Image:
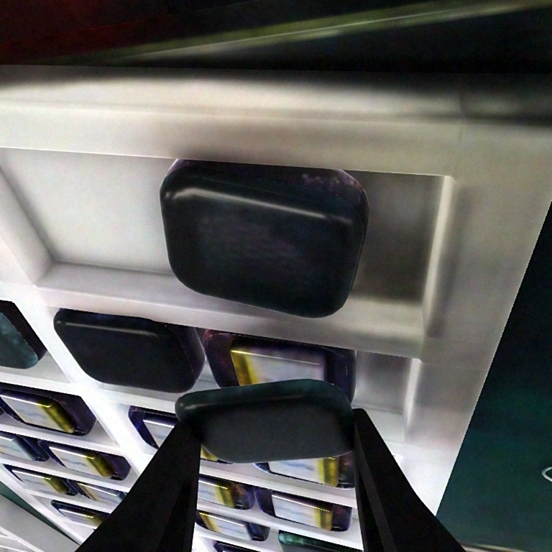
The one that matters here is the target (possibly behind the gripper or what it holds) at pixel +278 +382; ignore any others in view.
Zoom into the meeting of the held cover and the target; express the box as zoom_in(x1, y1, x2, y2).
zoom_in(100, 262, 390, 552)
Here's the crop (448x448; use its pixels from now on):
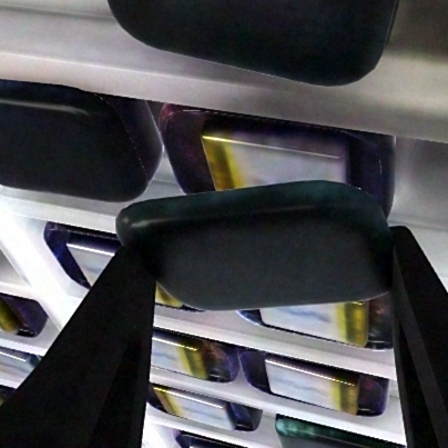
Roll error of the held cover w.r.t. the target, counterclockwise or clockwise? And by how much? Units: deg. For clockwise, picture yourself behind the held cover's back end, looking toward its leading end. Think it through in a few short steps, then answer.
Across its leading end, its midline runs from [143, 258] to [392, 234]
Matched to the target, that would run from [135, 246] to [395, 247]
So it's rolled about 12° counterclockwise
Answer: counterclockwise, 12°
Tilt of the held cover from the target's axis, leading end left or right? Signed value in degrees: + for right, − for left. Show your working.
Leading end at [262, 247]
10 mm back along its center line: [257, 303]
If it were straight, that would be at [247, 301]
The difference has a component of 10.9 px right
At about 6.04 px/mm, that's 10.9 / 6.04 = 1.8 mm
Its back end leans asin(1.8 / 10) = 10° that way, so its leading end points left
Answer: -10
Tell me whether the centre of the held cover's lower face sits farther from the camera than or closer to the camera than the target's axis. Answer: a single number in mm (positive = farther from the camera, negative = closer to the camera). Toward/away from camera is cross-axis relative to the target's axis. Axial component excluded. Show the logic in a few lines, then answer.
Leading end at [262, 247], target at [276, 186]
Gap along the axis ≈ 17.7 mm
Pushed straight on, it lands at [285, 164]
Its miss has a component of 23.6 px closer to the camera
Scale that way ≈ 2.75 px/mm
Offset = 23.6 / 2.75 = 8.6 mm
Answer: -8.6
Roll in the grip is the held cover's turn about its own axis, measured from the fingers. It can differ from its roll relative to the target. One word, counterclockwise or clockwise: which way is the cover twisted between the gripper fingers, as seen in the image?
counterclockwise
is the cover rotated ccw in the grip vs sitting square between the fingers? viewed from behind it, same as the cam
yes
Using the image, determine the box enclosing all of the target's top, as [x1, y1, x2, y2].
[196, 135, 349, 232]
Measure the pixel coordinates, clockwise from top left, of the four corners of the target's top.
[196, 135], [344, 156], [349, 232], [218, 210]
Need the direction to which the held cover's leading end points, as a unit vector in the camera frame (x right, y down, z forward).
[0.06, -0.71, 0.70]
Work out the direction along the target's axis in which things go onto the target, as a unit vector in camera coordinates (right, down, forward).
[0.24, -0.68, 0.69]
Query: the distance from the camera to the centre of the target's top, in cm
14.6 cm
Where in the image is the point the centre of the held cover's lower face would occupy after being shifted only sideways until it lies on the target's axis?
[253, 267]
